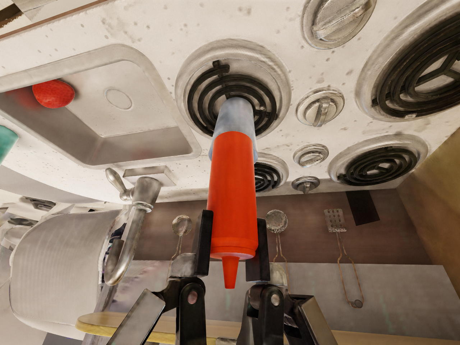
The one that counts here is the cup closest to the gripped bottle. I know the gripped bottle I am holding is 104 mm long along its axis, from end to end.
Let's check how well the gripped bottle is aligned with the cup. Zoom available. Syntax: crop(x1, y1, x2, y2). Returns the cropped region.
crop(110, 0, 390, 280)
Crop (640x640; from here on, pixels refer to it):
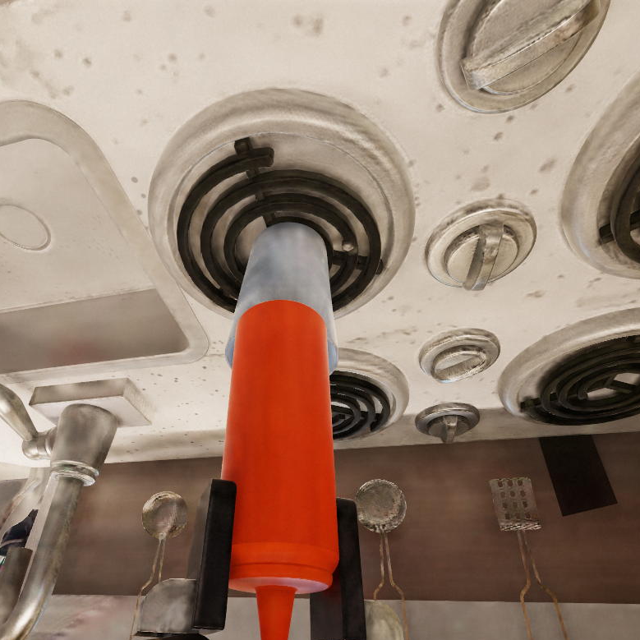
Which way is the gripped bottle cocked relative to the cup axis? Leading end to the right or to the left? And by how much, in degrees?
Left, 1 deg
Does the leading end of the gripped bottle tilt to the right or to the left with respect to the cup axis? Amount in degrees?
Left, 1 deg
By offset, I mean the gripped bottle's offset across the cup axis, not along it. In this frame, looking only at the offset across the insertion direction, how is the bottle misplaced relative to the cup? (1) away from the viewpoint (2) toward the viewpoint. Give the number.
2
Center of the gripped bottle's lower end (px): (281, 329)
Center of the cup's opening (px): (281, 359)
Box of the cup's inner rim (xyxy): [227, 323, 336, 388]
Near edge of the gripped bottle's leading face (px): (282, 297)
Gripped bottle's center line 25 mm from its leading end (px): (280, 386)
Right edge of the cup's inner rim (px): (336, 361)
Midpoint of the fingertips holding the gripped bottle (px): (278, 494)
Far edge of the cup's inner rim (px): (280, 388)
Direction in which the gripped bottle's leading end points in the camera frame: [0.03, -0.84, 0.54]
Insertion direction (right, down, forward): [0.04, -0.85, 0.53]
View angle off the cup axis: 53 deg
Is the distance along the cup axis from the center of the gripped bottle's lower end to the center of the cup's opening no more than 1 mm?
No
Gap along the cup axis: 5.0 mm
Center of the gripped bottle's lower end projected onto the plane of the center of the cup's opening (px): (281, 319)
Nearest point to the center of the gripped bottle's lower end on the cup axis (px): (281, 368)
